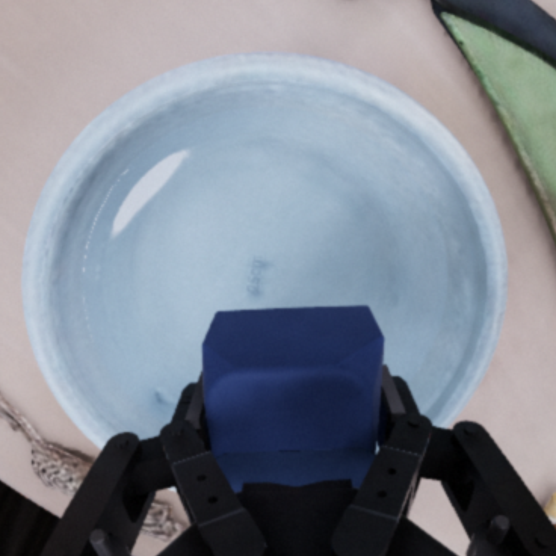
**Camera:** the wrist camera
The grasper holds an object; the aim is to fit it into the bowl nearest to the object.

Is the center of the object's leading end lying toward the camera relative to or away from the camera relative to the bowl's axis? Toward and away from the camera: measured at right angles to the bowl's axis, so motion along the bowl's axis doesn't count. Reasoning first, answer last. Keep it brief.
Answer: Leading end at (295, 376), bowl at (265, 321)
Gap along the axis ≈ 36.5 mm
Pushed straight in, it lands at (290, 338)
Its miss has a component of 19.3 px away from the camera
Scale that way ≈ 1.73 px/mm
Offset = 19.3 / 1.73 = 11.2 mm
Final answer: away
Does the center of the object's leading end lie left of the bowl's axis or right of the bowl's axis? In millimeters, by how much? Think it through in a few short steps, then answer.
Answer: Leading end at (295, 376), bowl at (265, 321)
Gap along the axis ≈ 36.5 mm
Pushed straight in, it lands at (290, 338)
Its miss has a component of 23.7 px right
Scale that way ≈ 1.93 px/mm
Offset = 23.7 / 1.93 = 12.3 mm
Final answer: 12.3 mm right
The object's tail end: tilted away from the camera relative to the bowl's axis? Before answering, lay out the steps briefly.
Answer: Leading end at (295, 376)
50 mm back along its center line: (297, 447)
If it were straight, that would be at (305, 452)
The difference has a component of 5.1 px toward the camera
At about 2.07 px/mm, that's 5.1 / 2.07 = 2.5 mm
Its tail end leans asin(2.5 / 50) = 3° that way, so its leading end points away from the camera
Final answer: no
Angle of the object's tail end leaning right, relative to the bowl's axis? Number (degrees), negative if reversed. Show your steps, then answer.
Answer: Leading end at (295, 376)
50 mm back along its center line: (297, 447)
If it were straight, that would be at (305, 452)
The difference has a component of 7.4 px left
At about 2.84 px/mm, that's 7.4 / 2.84 = 2.6 mm
Its tail end leans asin(2.6 / 50) = 3° that way, so its leading end points right
Final answer: -3
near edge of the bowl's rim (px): (250, 87)
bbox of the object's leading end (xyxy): [215, 304, 369, 436]
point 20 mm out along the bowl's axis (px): (265, 339)
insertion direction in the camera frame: [-0.11, -0.52, 0.85]
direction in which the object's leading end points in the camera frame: [-0.06, -0.48, 0.87]
